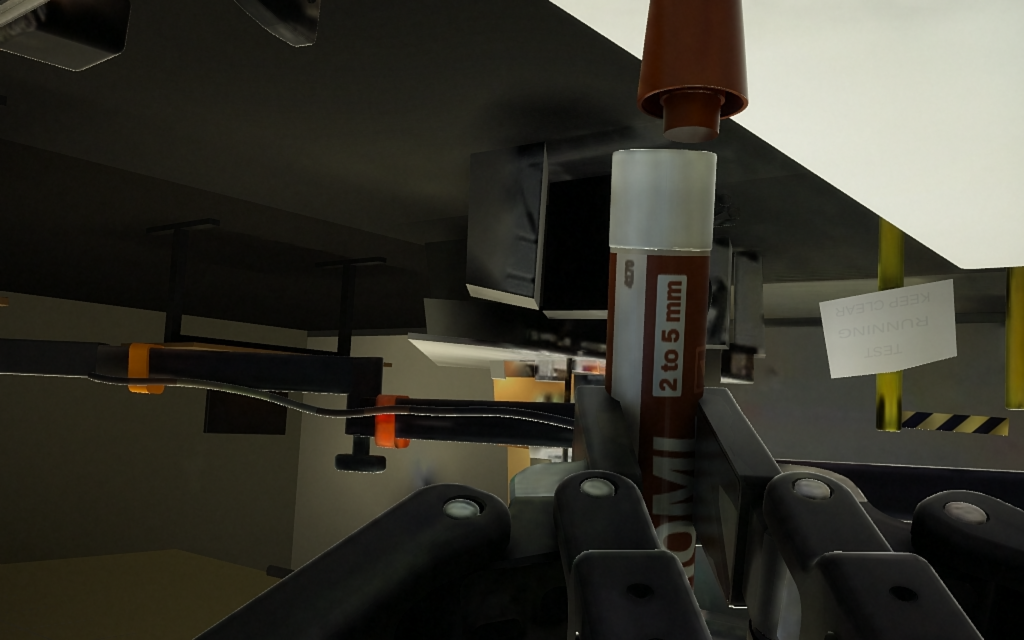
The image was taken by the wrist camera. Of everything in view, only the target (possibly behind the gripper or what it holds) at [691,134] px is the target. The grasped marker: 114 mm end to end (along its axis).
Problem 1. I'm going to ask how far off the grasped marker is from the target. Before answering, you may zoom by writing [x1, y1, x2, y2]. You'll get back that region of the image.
[500, 100, 730, 330]
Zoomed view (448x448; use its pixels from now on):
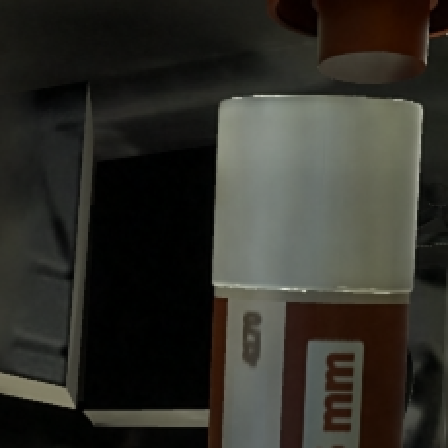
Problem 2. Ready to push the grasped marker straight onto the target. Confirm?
No. Swing the grasped marker's rear end 12° towards the camera, pivoting on its leading end. Move the grasped marker 4 mm right and 4 mm towards the camera. Then push it straight on.
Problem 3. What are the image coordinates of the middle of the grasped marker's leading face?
[320, 103]
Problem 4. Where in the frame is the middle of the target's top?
[372, 67]
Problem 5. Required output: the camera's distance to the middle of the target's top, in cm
16.4 cm
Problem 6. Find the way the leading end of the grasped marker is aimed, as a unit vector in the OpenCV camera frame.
[0.03, -0.99, -0.11]
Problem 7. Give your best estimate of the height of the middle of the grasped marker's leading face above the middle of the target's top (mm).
2 mm
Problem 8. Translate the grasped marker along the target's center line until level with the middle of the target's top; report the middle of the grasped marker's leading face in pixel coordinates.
[320, 80]
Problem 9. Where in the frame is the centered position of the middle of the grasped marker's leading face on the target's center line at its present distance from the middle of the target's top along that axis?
[371, 91]
